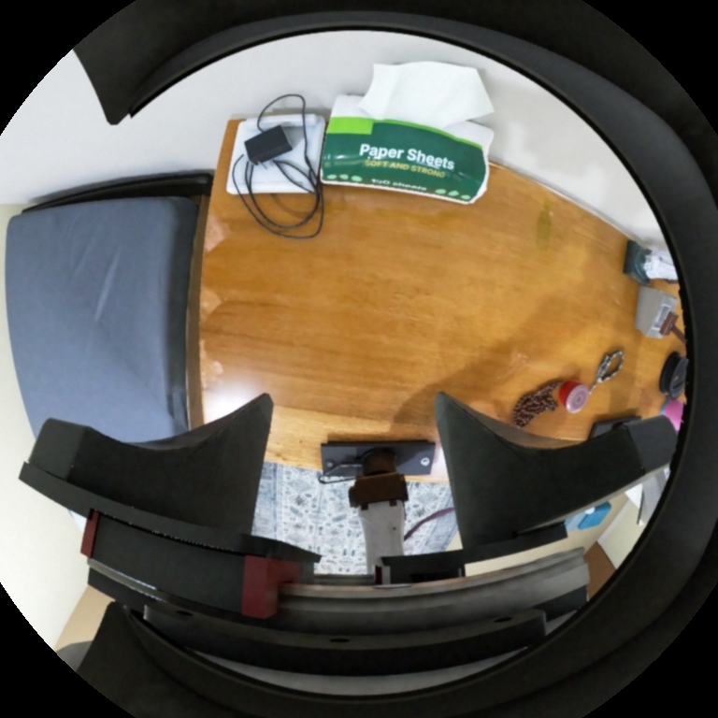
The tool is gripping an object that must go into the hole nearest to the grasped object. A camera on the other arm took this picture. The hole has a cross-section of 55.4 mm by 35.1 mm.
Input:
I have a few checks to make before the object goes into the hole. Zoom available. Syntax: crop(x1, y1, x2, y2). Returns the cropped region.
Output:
crop(618, 250, 718, 350)
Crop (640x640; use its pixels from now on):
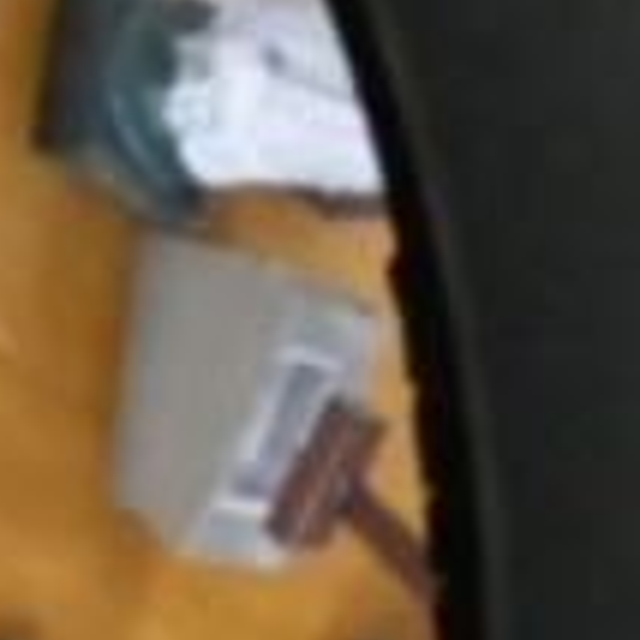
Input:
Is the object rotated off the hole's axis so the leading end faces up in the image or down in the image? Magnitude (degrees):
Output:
up, 2 degrees
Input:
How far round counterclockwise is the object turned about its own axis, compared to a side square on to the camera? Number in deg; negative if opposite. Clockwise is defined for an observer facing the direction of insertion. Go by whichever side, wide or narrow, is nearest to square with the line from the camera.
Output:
16
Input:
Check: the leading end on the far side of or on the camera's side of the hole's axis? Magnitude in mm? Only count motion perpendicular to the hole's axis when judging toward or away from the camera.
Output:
Hard to tell from this view: probably between 16.0 mm to the camera's side and 3.0 mm to the far side. I'd look again from closer, or from another side.
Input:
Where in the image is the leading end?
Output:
[313, 462]
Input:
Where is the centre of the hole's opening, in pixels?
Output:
[279, 433]
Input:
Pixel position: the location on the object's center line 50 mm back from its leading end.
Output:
[406, 558]
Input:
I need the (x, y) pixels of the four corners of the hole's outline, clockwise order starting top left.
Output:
[286, 357], [332, 369], [271, 505], [224, 497]
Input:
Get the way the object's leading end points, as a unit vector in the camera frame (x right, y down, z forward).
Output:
[-0.03, -0.66, 0.75]
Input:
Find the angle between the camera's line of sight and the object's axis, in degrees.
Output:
66 degrees
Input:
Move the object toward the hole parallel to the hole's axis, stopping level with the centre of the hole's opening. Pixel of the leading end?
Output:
[266, 420]
